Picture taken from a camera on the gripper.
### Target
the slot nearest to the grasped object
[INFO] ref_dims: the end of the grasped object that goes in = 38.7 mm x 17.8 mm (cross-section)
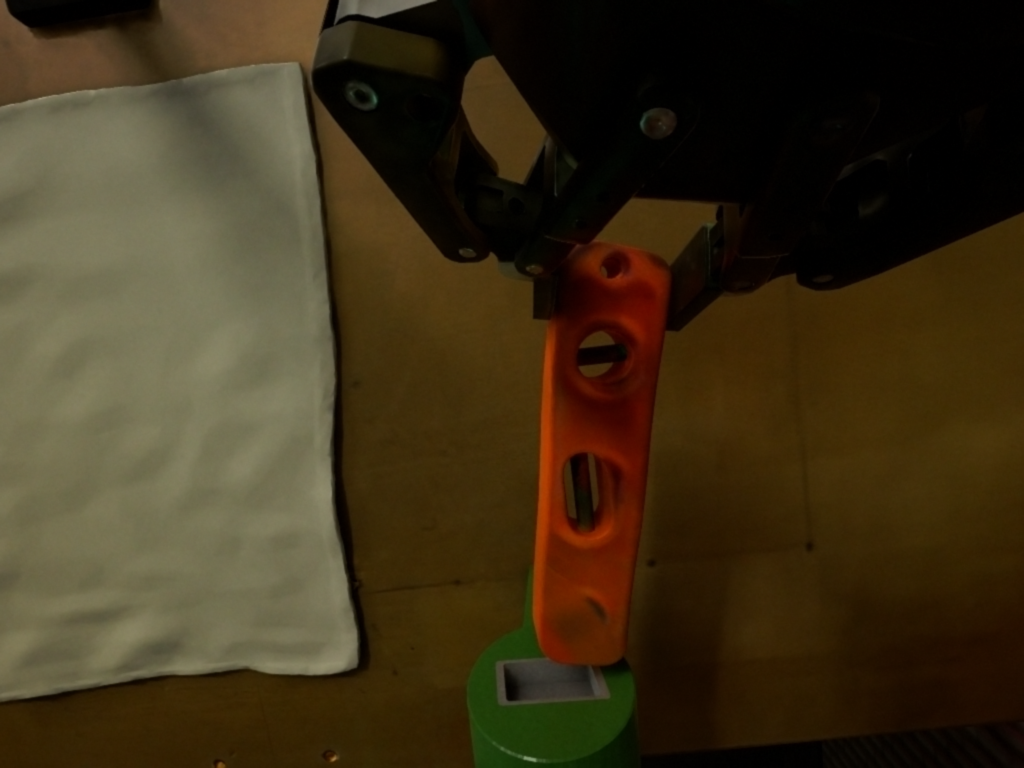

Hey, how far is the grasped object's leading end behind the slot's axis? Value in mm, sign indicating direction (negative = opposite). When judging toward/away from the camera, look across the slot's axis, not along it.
2.0
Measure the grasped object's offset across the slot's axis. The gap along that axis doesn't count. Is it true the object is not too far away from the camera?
No
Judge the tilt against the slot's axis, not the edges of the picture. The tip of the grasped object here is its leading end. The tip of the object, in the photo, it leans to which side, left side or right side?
left
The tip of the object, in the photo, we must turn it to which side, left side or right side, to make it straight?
right
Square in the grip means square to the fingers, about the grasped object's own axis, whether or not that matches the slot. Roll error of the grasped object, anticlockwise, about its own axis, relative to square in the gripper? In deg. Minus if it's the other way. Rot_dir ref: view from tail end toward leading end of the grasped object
0.9
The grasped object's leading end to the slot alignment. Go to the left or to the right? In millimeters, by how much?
Left, 12.7 mm
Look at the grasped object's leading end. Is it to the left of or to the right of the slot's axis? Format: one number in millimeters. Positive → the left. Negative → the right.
-12.7
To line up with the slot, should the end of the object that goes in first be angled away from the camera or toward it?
toward
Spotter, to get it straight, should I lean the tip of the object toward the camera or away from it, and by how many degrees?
Toward the camera, 2.1°
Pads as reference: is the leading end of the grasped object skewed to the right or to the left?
Right
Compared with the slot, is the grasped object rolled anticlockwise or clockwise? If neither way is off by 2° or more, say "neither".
neither
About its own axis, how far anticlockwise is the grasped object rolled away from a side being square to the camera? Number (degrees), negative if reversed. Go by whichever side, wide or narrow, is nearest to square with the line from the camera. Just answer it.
11.7
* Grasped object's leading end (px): (576, 650)
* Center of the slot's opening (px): (549, 678)
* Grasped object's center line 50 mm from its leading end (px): (584, 545)
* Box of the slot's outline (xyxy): [503, 658, 600, 700]
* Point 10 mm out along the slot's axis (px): (547, 657)
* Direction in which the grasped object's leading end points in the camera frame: [-0.05, 0.99, 0.17]
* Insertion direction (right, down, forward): [0.10, 0.99, 0.12]
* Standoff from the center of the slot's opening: 10.8 mm
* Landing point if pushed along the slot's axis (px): (578, 673)
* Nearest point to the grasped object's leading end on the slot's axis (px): (547, 655)
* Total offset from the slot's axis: 12.9 mm
